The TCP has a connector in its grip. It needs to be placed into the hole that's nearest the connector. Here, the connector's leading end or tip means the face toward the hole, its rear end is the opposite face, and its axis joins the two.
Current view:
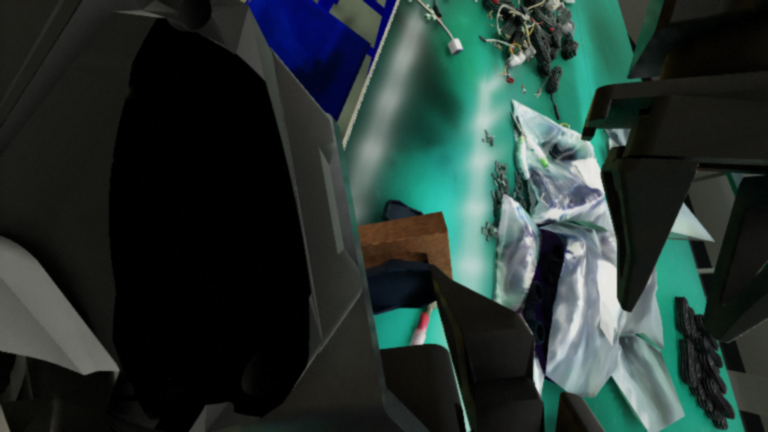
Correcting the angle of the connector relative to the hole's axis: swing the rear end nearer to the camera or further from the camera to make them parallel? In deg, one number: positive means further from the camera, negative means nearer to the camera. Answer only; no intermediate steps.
+23
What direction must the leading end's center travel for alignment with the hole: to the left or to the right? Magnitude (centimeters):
left, 0.29 cm
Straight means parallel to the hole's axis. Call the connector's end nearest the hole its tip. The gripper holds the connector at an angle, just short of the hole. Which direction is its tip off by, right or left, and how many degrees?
Right, 3 degrees
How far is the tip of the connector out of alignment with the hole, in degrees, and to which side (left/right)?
3 degrees, right
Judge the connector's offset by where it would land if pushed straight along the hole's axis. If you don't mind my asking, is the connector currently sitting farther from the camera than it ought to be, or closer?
closer
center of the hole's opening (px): (391, 269)
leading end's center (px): (395, 273)
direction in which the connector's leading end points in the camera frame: [0.08, -0.26, 0.96]
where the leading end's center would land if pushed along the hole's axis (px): (394, 265)
